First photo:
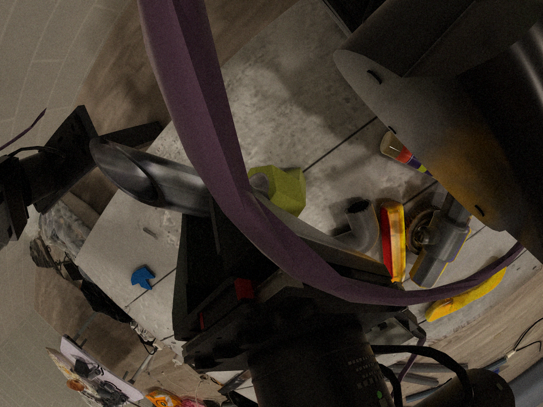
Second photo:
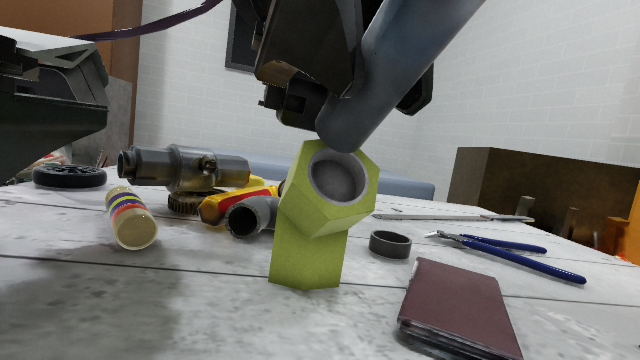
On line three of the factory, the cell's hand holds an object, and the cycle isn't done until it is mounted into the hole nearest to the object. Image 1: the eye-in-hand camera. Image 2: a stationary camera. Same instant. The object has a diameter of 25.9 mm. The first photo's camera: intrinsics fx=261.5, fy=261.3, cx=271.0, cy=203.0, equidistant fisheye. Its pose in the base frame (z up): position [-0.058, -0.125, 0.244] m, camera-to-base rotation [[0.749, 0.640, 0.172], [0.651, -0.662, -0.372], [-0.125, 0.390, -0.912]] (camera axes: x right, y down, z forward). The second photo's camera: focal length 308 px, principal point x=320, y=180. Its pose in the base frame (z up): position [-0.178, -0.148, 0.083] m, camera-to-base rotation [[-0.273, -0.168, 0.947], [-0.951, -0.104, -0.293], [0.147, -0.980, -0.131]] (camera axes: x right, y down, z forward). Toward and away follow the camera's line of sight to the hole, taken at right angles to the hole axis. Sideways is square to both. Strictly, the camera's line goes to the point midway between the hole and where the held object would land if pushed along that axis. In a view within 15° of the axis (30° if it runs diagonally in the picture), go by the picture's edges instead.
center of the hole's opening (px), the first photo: x=253, y=191
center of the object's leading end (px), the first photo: x=256, y=208
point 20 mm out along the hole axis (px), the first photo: x=232, y=182
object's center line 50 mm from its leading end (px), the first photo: x=190, y=190
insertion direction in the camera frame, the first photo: [0.69, 0.31, 0.65]
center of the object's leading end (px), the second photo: x=339, y=131
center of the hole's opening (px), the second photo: x=339, y=174
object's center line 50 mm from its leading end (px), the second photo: x=397, y=48
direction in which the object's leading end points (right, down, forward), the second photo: [-0.37, 0.47, 0.80]
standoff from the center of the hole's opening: 5.8 mm
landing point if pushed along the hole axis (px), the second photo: x=335, y=137
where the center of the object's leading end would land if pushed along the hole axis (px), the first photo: x=263, y=211
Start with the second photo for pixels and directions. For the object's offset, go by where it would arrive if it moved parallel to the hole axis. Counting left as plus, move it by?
-12.5 mm
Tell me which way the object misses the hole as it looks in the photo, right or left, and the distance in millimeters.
Left, 12.5 millimeters
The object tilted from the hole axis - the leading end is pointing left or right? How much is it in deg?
left, 1°
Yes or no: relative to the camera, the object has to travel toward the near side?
Yes
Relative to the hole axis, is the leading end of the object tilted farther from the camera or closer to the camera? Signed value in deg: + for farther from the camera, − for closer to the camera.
-6
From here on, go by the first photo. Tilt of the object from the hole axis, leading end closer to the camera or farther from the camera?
farther
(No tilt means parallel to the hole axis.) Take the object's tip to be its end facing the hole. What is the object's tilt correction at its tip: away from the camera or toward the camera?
The tip needs 2° toward the camera.
